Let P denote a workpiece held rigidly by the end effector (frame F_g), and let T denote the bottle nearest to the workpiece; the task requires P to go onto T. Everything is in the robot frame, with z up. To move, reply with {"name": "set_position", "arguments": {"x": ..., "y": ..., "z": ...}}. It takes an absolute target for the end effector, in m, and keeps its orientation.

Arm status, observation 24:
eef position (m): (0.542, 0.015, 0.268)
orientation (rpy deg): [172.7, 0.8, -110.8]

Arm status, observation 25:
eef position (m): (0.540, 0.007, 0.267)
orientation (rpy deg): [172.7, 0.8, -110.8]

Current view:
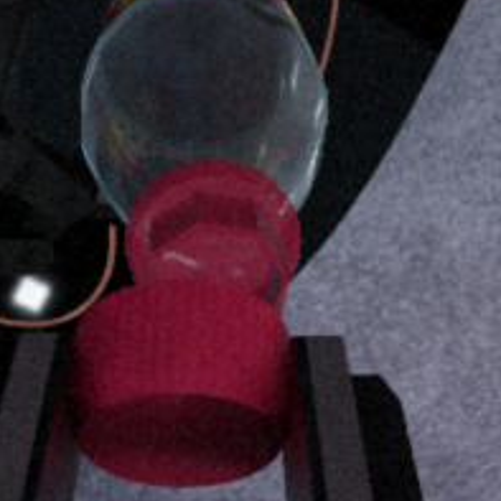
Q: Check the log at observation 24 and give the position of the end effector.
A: (0.542, 0.015, 0.268)
